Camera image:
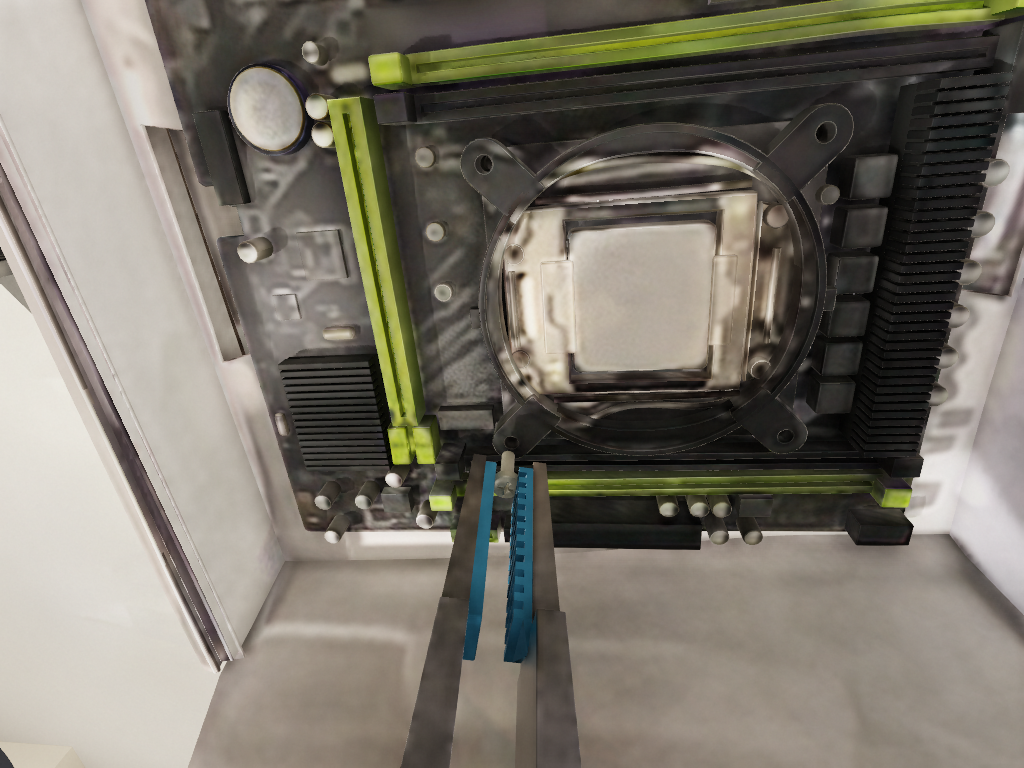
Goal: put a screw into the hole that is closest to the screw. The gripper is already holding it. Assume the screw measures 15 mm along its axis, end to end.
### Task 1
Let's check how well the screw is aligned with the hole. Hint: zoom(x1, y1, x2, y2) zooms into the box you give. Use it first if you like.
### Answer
zoom(470, 420, 570, 520)
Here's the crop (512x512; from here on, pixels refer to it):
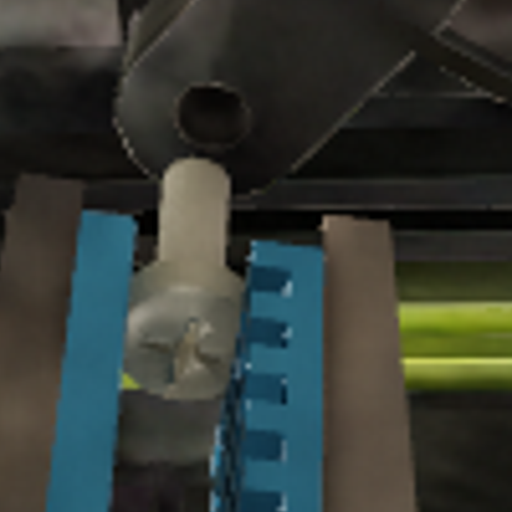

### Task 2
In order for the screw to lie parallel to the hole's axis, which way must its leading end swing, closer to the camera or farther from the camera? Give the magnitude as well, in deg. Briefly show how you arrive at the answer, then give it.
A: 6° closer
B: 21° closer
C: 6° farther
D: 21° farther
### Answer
If it were straight, the screw would be seen about 32° from end-on
It's seen about 38° from end-on
Its rear end leans 38 - 32 = 6° farther from the camera, so its leading end points closer to the camera
Answer: C

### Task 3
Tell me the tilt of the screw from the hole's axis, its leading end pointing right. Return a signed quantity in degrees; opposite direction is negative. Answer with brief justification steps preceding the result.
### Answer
Leading end at [196, 180]
10 mm back along its center line: [188, 290]
If it were straight, that would be at [175, 274]
The difference has a component of 15.9 px right
At about 17.84 px/mm, that's 15.9 / 17.84 = 0.9 mm
Its rear end leans asin(0.9 / 10) = 5° that way, so its leading end points left
Answer: -5

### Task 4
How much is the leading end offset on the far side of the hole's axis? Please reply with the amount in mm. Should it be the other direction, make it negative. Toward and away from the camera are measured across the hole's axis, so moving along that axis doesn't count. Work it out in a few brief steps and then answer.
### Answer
Leading end at [196, 180], hole at [212, 116]
Gap along the axis ≈ 2.1 mm
Pushed straight in, it lands at [200, 161]
Its miss has a component of 46.7 px farther from the camera
Scale that way ≈ 14.37 px/mm
Offset = 46.7 / 14.37 = 3.2 mm
Answer: 3.2
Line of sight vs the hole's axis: 31°
